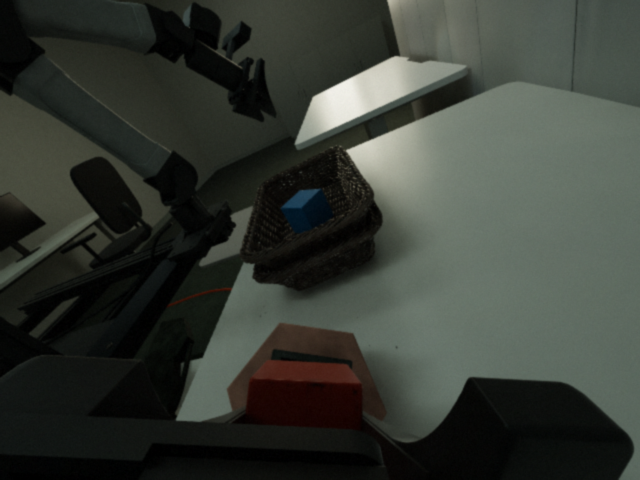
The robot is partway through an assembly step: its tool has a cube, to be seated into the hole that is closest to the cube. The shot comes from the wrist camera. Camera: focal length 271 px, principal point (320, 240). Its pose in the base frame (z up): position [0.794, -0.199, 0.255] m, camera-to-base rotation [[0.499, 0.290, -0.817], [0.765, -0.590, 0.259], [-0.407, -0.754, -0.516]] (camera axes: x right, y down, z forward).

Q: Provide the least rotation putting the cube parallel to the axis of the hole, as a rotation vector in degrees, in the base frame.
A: [-3, -4, 3]
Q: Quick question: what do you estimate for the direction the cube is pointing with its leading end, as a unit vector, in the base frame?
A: [-0.73, 0.07, -0.68]
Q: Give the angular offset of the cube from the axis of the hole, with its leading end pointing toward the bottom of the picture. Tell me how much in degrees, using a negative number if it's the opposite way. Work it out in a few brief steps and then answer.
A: Leading end at (304, 407)
20 mm back along its center line: (303, 420)
If it were straight, that would be at (304, 416)
The difference has a component of 4.6 px toward the bottom of the picture
At about 2.26 px/mm, that's 4.6 / 2.26 = 2.0 mm
Its rear end leans asin(2.0 / 20) = 6° that way, so its leading end points toward the top of the picture
Answer: -6
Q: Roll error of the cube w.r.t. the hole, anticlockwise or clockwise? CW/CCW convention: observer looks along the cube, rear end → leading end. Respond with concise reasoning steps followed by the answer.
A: Across its leading end, its midline runs from (262, 405) to (346, 410)
Matched to the hole, that would run from (262, 401) to (346, 414)
So it's rolled about 5° anticlockwise
Answer: anticlockwise
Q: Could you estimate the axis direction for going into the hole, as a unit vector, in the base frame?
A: [-0.68, 0.00, -0.74]
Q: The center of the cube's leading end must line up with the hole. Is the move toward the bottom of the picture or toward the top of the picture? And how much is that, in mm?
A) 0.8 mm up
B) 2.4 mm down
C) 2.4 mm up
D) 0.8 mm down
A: B
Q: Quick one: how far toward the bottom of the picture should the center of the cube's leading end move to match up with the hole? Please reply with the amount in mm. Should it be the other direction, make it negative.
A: 2.4
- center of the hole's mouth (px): (306, 401)
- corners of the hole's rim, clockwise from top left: (278, 356), (345, 366), (337, 449), (263, 438)
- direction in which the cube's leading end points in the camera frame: [-0.03, 0.26, 0.96]
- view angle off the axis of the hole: 10°
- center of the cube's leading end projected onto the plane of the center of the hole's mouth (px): (305, 397)
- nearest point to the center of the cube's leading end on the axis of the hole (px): (305, 412)
